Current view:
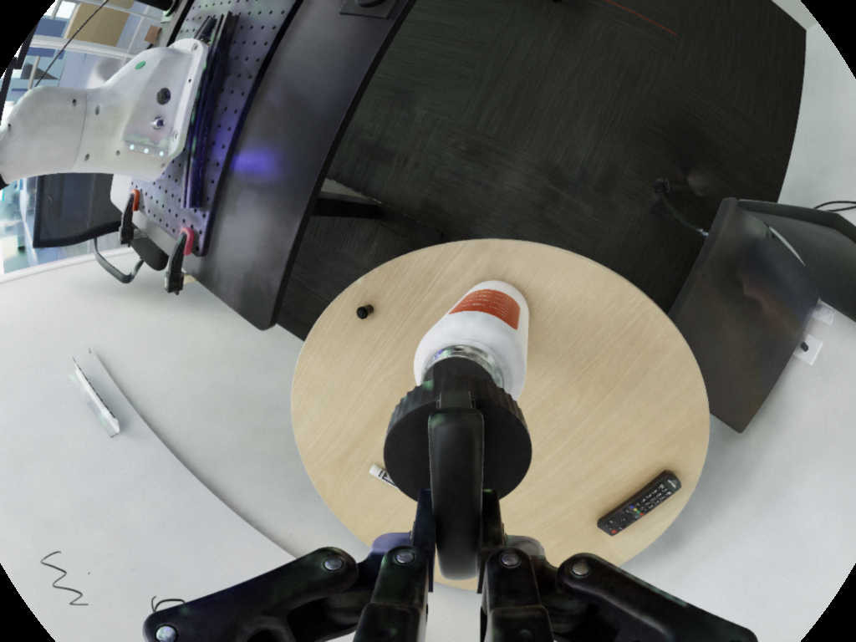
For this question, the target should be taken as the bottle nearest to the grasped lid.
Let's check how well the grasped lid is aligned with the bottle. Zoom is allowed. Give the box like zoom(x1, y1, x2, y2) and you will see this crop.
zoom(320, 290, 630, 600)
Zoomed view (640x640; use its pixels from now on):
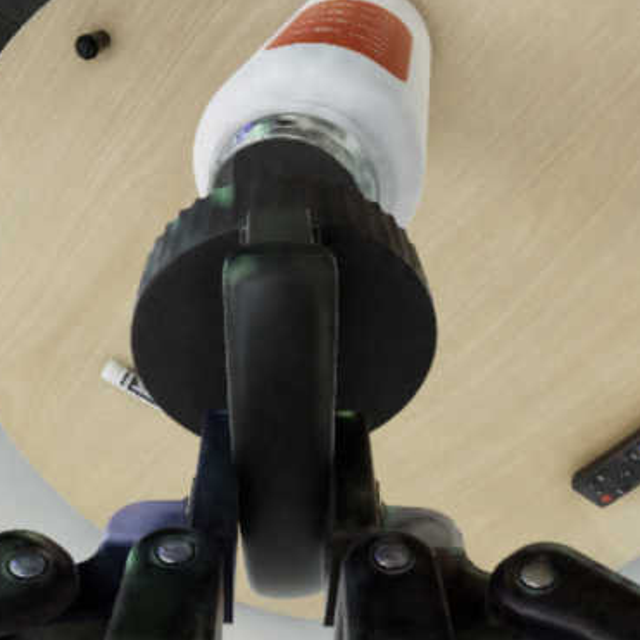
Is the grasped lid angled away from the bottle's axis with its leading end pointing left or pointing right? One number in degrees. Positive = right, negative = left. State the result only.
-13
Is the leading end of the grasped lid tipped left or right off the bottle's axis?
Left
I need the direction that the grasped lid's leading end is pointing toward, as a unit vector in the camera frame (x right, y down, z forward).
[0.07, -0.27, 0.96]
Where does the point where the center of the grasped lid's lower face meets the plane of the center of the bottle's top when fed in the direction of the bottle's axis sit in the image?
(327, 185)
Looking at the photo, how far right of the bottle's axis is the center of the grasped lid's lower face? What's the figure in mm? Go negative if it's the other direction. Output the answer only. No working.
9.3
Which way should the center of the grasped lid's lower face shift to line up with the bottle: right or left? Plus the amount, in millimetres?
9.3 mm left
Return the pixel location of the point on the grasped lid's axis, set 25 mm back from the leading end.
(283, 365)
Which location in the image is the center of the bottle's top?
(285, 212)
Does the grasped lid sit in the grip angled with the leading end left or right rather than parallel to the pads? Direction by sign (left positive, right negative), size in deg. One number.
2
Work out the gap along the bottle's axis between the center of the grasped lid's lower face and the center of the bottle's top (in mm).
67.6
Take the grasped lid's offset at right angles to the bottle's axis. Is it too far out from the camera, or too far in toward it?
Too far in toward the camera, 15.5 mm.
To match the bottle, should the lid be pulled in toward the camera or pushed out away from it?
Pushed out
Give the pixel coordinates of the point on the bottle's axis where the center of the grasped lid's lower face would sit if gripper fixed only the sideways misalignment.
(228, 328)
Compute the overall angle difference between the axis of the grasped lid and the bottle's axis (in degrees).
13
